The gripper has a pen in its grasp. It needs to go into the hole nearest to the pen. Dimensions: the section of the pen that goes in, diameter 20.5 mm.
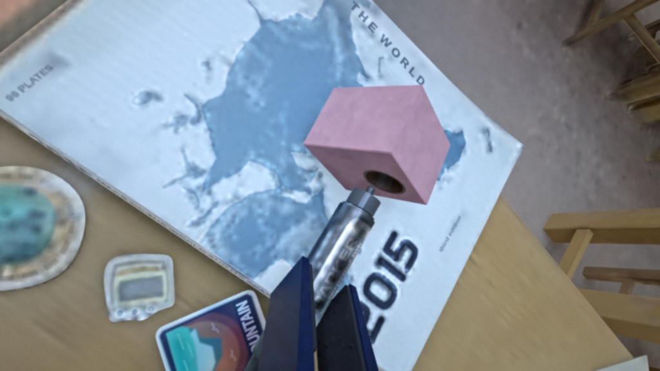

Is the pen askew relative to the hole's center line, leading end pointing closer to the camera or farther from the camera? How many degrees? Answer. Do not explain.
8° closer
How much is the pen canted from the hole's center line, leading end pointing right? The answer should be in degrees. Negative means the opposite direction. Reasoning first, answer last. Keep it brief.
Leading end at x=372, y=186
50 mm back along its center line: x=322, y=272
If it were straight, that would be at x=331, y=276
The difference has a component of 10.0 px left
At about 2.09 px/mm, that's 10.0 / 2.09 = 4.8 mm
Its tail end leans asin(4.8 / 50) = 6° that way, so its leading end points right
So: 6
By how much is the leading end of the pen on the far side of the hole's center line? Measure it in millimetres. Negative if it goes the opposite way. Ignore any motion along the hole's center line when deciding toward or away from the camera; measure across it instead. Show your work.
Leading end at x=372, y=186, hole at x=384, y=182
Gap along the axis ≈ 8.0 mm
Pushed straight in, it lands at x=378, y=172
Its miss has a component of 6.6 px closer to the camera
Scale that way ≈ 0.73 px/mm
Offset = 6.6 / 0.73 = 9.0 mm
So: -9.0
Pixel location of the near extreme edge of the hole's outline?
x=387, y=175
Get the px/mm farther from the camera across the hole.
0.7
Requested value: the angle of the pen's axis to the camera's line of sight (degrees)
77
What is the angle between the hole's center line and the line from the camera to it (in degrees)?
68
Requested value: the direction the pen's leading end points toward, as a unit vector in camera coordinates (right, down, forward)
[0.51, -0.84, 0.17]
